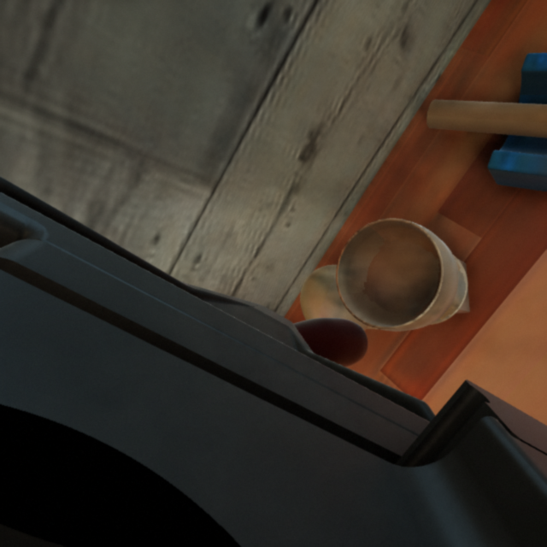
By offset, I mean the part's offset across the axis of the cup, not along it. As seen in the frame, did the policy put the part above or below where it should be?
Below
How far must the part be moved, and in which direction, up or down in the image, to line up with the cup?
30 mm up
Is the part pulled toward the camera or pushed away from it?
pushed
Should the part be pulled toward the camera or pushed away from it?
pulled
